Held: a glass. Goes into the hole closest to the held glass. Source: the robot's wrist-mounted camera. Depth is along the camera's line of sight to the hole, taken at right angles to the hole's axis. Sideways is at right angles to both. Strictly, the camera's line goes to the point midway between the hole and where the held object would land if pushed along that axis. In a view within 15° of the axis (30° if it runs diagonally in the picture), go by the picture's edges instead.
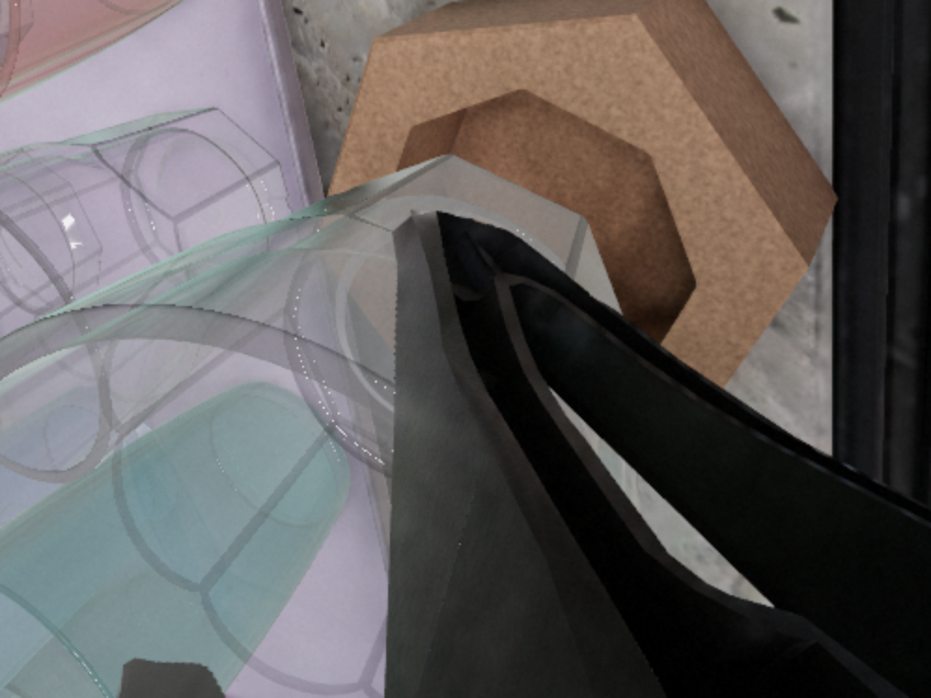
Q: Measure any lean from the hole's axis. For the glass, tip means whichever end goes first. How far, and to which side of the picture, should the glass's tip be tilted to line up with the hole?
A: 5° to the right
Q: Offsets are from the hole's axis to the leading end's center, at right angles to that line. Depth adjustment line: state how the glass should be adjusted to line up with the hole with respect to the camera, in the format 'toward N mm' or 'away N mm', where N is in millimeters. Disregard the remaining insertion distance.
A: away 3.5 mm
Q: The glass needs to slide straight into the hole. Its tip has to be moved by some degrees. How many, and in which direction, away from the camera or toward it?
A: 12 degrees, toward the camera.
